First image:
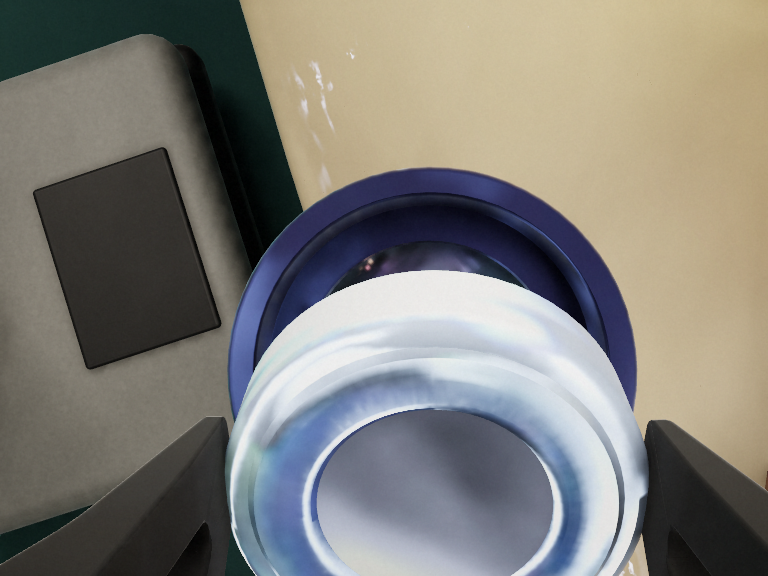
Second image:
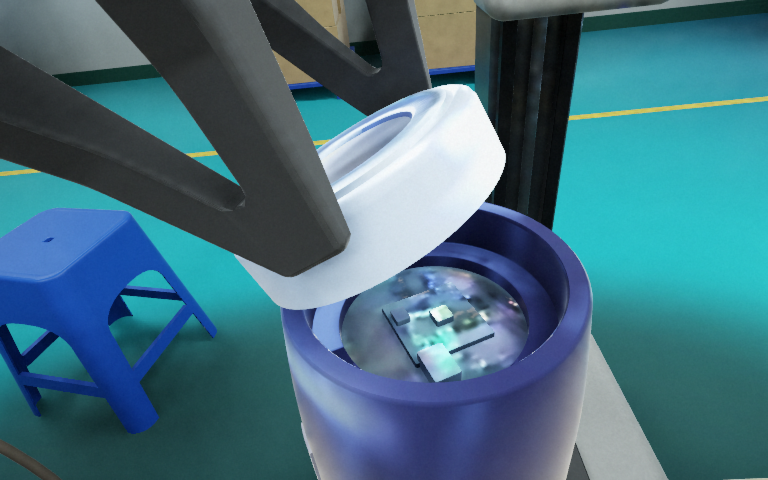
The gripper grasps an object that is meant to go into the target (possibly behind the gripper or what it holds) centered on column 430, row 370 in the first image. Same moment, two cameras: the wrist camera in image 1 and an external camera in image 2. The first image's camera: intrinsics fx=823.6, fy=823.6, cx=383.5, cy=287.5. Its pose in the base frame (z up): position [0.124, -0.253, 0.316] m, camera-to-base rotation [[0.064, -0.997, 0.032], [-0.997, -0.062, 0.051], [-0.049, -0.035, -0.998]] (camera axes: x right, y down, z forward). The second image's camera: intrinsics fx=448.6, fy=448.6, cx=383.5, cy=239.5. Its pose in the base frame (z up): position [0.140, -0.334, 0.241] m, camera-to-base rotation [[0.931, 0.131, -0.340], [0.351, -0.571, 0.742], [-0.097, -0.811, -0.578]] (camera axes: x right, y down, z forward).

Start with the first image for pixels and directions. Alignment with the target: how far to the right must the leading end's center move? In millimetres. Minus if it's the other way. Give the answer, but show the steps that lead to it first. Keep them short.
Leading end at [432, 447], target at [430, 370]
Gap along the axis ≈ 16.1 mm
Pushed straight in, it lands at [431, 432]
Its miss has a component of 1.6 px to the right
Scale that way ≈ 5.73 px/mm
Offset = 1.6 / 5.73 = 0.3 mm
So: -0.3
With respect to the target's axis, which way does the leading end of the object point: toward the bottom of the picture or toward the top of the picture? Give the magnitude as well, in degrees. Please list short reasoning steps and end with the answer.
Leading end at [432, 447]
10 mm back along its center line: [433, 488]
If it were straight, that would be at [433, 458]
The difference has a component of 32.0 px toward the bottom of the picture
At about 7.03 px/mm, that's 32.0 / 7.03 = 4.6 mm
Its tail end leans asin(4.6 / 10) = 27° that way, so its leading end points toward the top of the picture
So: 27° up
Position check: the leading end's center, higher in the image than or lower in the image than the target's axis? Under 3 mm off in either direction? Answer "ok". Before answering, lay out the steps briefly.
Leading end at [432, 447], target at [430, 370]
Gap along the axis ≈ 16.1 mm
Pushed straight in, it lands at [431, 432]
Its miss has a component of 62.3 px toward the bottom of the picture
Scale that way ≈ 5.75 px/mm
Offset = 62.3 / 5.75 = 10.8 mm
So: lower
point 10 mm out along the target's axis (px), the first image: [430, 374]
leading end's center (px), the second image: [379, 213]
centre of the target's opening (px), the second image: [429, 272]
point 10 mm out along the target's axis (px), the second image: [428, 239]
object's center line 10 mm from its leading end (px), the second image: [355, 176]
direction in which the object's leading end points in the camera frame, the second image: [0.52, 0.76, 0.38]
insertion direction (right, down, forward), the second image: [0.10, 0.81, 0.58]
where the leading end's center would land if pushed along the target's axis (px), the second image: [386, 268]
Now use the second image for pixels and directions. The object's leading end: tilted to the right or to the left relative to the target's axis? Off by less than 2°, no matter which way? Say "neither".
right
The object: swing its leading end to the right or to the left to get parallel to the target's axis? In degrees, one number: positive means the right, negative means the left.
-26
